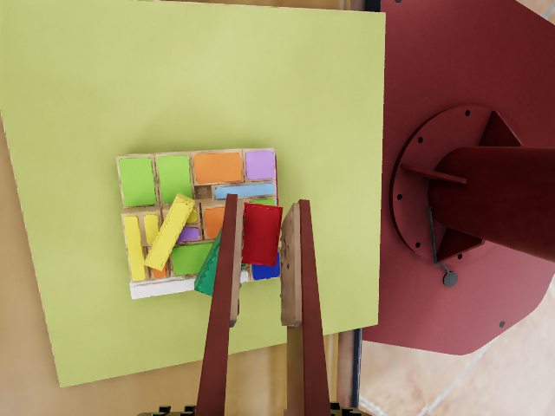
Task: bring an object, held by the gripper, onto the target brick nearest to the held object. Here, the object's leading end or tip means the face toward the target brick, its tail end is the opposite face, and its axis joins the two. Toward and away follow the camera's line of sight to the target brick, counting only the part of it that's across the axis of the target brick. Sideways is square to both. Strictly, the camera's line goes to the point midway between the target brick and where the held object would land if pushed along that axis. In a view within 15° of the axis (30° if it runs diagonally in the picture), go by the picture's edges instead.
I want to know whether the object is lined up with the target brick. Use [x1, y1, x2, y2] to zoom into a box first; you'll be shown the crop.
[120, 90, 380, 350]
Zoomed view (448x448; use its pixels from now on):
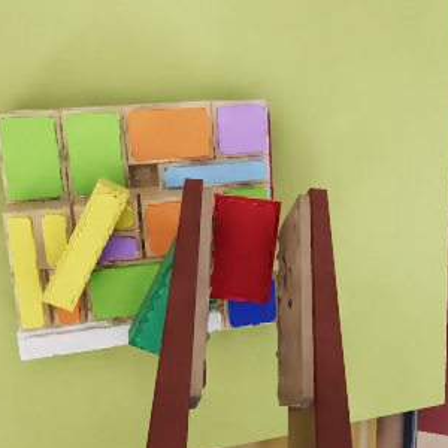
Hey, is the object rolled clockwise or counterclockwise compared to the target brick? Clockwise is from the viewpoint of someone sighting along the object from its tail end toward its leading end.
counterclockwise
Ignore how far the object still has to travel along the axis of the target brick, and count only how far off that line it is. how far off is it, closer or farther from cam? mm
closer, 10.1 mm
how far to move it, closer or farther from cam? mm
farther, 10.1 mm
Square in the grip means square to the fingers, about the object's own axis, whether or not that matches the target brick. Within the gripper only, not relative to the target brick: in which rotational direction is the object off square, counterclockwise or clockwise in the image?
Clockwise
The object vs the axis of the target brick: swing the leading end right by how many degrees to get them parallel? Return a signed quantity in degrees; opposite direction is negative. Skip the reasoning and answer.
-2.4
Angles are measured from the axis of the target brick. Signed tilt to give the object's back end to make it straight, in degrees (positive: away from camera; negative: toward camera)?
+9.8°
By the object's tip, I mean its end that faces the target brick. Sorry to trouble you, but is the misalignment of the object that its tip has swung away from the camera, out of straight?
Yes
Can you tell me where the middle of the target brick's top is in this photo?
(184, 303)
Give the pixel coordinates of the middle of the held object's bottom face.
(237, 244)
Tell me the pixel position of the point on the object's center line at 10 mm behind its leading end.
(241, 249)
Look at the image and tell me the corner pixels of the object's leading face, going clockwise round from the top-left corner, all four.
(211, 192), (275, 199), (263, 294), (199, 288)
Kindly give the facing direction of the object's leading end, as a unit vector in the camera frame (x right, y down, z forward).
[-0.14, -0.06, 0.99]
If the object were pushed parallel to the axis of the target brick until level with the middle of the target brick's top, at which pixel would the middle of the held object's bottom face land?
(234, 239)
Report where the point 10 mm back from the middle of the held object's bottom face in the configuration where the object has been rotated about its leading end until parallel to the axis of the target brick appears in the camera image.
(246, 255)
